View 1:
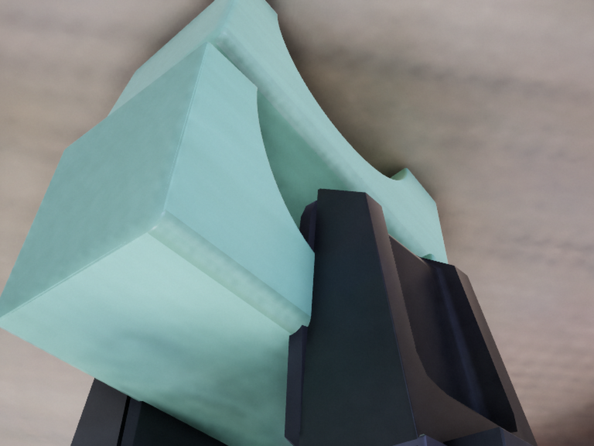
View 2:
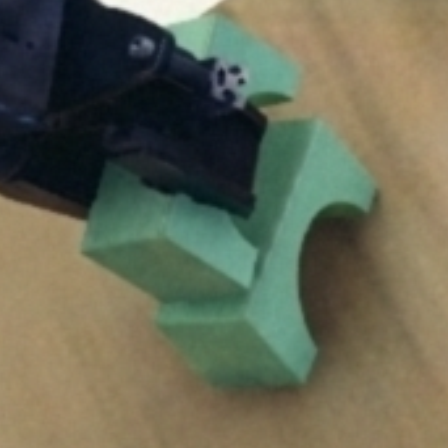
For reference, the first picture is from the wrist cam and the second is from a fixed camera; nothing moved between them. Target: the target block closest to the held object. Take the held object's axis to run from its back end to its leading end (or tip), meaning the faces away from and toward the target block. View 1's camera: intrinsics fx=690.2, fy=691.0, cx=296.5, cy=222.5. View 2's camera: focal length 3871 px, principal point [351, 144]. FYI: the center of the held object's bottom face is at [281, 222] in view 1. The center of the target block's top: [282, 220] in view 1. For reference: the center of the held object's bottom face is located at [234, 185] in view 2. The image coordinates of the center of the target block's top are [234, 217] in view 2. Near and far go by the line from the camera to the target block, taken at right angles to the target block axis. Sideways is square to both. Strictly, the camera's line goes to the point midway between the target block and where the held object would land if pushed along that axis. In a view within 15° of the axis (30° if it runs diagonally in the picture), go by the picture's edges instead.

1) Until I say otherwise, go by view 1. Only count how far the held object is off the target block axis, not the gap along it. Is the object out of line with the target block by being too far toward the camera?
Yes
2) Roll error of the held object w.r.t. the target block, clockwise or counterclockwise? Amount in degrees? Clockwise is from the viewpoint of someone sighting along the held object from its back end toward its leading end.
0 degrees
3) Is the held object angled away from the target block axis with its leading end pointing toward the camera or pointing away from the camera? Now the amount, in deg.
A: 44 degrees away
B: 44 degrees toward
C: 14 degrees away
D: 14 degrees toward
D
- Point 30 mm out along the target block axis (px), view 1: [269, 344]
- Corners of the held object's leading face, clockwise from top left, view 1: [64, 148], [207, 35], [468, 286], [329, 341]
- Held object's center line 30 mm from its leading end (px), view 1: [260, 397]
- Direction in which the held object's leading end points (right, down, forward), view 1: [0.07, -0.74, 0.67]
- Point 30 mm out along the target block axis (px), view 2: [171, 144]
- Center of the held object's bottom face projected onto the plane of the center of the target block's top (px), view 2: [250, 205]
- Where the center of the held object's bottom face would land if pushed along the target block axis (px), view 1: [284, 195]
